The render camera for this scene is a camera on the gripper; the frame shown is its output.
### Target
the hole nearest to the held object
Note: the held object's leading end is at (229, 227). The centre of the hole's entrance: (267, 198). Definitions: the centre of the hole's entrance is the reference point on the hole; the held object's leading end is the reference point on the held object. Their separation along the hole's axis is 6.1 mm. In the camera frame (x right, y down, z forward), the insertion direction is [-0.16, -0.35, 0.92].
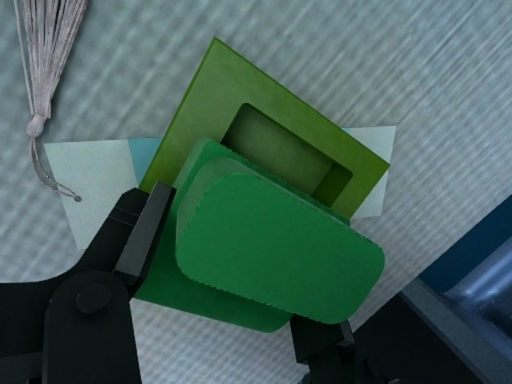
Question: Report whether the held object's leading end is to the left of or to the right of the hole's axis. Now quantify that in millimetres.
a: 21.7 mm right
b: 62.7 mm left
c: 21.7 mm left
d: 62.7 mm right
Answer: c

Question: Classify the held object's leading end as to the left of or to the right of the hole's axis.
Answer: left

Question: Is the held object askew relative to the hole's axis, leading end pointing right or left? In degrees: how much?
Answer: left, 7.9°

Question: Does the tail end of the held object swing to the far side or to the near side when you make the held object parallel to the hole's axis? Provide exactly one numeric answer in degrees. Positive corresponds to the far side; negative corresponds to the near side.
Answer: 1.8

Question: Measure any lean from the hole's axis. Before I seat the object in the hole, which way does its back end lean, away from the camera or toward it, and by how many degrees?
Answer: Toward the camera, by 1.8 degrees.

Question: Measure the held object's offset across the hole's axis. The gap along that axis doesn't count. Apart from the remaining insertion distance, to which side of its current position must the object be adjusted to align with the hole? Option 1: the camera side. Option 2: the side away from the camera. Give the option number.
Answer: 1

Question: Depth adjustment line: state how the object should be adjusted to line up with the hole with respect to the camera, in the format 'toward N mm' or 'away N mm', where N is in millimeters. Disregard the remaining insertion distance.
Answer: toward 5.6 mm

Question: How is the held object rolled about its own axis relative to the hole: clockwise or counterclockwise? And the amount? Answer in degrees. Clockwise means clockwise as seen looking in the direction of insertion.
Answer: clockwise, 0.9°

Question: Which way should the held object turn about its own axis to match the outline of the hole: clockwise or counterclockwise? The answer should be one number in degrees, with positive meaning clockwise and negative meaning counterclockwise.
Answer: -0.9
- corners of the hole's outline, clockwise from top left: (244, 99), (354, 173), (283, 271), (174, 224)
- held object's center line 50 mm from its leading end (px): (261, 299)
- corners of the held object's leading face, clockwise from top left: (201, 132), (313, 198), (250, 299), (130, 261)
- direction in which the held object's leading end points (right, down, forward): [-0.29, -0.27, 0.92]
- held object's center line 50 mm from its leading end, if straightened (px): (240, 312)
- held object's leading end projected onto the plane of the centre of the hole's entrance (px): (228, 221)
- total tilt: 8.1°
